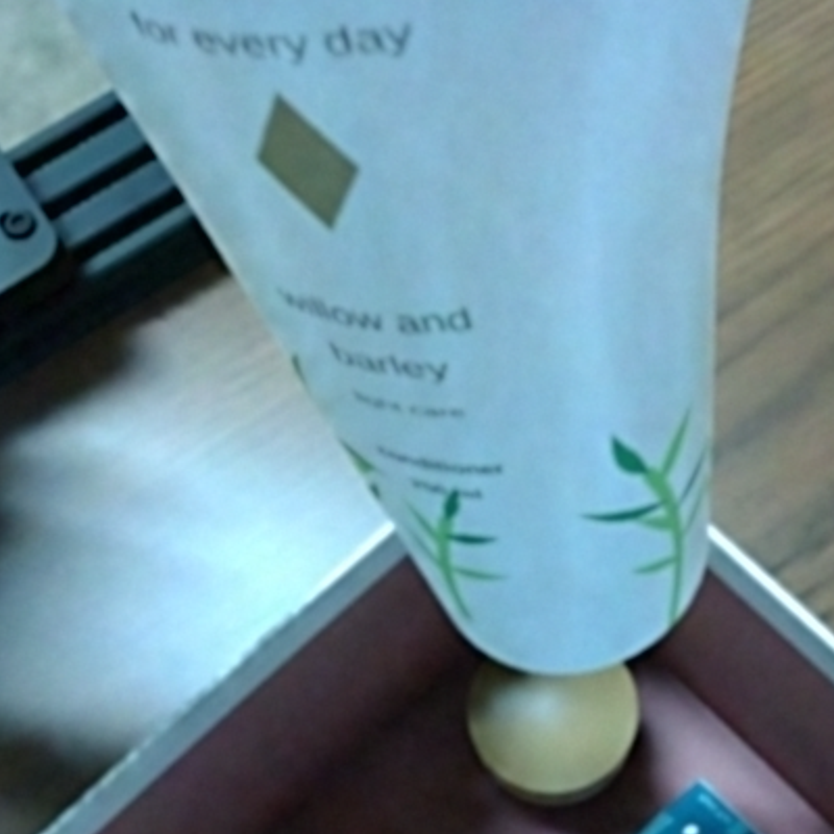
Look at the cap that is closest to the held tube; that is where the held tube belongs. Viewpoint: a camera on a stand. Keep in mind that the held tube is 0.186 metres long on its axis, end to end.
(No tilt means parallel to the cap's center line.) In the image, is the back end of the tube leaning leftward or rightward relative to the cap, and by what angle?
Leftward, 10°
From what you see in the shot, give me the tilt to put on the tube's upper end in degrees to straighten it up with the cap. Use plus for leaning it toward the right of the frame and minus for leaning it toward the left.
10°
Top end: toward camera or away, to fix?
toward
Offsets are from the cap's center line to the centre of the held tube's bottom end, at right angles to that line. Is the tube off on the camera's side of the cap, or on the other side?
the other side
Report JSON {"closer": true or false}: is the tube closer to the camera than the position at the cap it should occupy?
{"closer": false}
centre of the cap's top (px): x=552, y=708
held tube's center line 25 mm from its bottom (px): x=542, y=469
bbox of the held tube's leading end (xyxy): [441, 434, 708, 676]
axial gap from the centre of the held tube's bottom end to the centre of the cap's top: 95 mm
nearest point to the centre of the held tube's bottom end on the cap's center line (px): x=544, y=570
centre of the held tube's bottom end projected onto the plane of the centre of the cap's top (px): x=569, y=695
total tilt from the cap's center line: 12°
